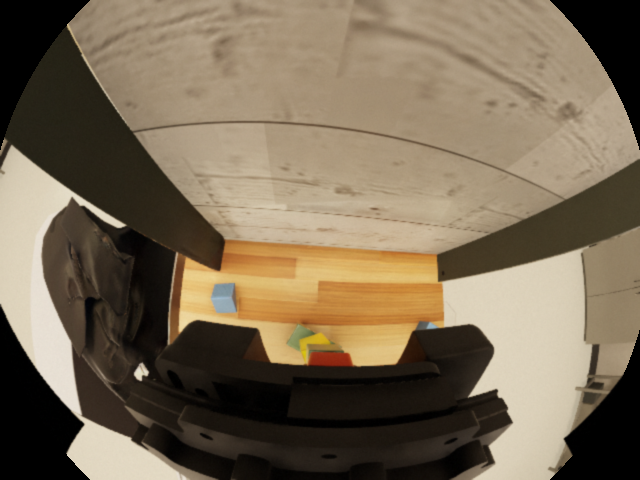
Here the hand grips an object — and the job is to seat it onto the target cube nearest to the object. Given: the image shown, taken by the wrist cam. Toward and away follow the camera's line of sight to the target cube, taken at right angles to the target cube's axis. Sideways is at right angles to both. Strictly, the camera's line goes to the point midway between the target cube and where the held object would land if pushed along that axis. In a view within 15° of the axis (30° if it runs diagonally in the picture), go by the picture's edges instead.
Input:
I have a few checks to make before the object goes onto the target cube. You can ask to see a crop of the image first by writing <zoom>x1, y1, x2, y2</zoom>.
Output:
<zoom>290, 320, 390, 420</zoom>
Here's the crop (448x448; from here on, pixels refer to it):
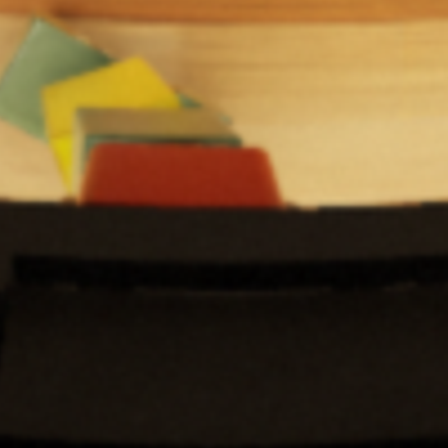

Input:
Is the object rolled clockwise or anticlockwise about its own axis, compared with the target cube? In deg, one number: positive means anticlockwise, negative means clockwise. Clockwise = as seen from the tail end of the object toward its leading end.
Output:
1

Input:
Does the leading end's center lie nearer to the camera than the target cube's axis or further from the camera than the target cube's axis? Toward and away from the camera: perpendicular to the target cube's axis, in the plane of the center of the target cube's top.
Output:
nearer

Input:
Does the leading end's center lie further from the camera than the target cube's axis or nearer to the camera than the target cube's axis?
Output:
nearer
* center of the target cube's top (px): (161, 212)
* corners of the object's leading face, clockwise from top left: (89, 139), (271, 145), (261, 302), (84, 296)
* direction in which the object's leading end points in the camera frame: [0.04, 0.18, 0.98]

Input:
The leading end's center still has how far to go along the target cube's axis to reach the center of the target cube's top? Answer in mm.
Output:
Hard to tell from this far: roughly 3 to 23 mm. A closer look would help.
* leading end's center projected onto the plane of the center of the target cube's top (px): (161, 196)
